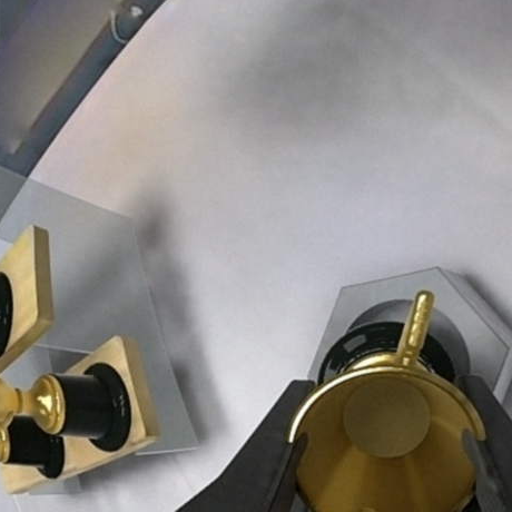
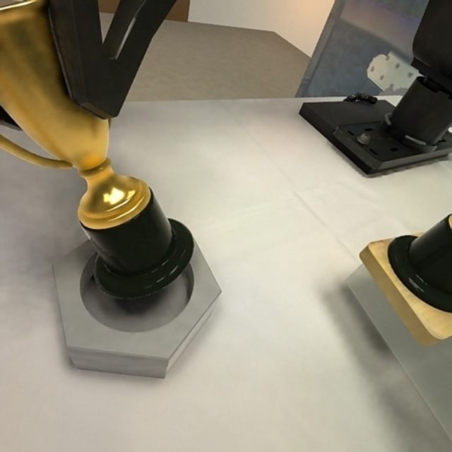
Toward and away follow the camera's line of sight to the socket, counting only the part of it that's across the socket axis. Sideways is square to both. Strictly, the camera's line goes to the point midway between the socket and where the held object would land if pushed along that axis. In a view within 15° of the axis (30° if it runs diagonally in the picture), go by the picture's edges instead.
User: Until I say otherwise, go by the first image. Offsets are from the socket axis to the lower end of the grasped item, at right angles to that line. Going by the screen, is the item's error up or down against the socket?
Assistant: The error is down on the screen.
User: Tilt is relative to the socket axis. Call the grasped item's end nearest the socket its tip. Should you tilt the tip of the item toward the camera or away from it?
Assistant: toward
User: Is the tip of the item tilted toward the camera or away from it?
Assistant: away
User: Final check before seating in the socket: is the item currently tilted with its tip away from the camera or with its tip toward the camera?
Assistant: It is tilted with its tip 24° away from the camera.
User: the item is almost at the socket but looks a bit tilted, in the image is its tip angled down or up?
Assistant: its tip is angled up.
